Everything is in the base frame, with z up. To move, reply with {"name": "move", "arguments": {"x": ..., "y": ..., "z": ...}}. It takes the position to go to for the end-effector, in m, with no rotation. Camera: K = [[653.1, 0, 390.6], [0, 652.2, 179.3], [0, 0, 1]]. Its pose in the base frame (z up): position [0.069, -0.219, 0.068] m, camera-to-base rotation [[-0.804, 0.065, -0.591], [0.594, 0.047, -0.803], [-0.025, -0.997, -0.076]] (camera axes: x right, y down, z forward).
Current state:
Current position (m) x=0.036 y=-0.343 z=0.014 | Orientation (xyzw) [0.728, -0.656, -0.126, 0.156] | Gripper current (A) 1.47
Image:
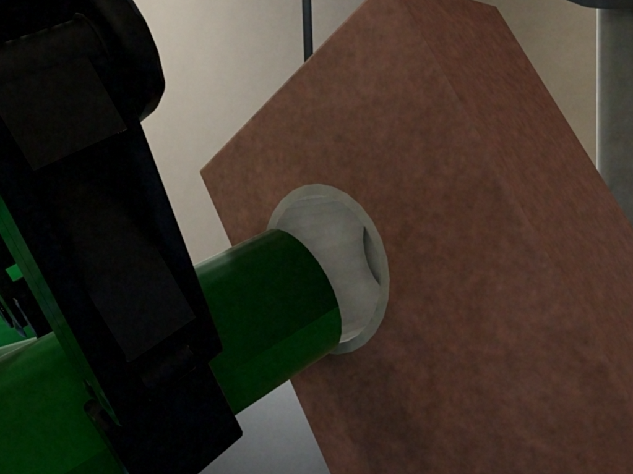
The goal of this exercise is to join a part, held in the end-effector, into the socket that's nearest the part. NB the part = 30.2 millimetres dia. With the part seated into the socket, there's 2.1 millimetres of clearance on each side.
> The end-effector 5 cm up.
{"name": "move", "arguments": {"x": 0.036, "y": -0.343, "z": 0.064}}

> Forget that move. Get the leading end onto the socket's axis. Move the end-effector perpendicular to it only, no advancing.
{"name": "move", "arguments": {"x": 0.036, "y": -0.343, "z": 0.017}}
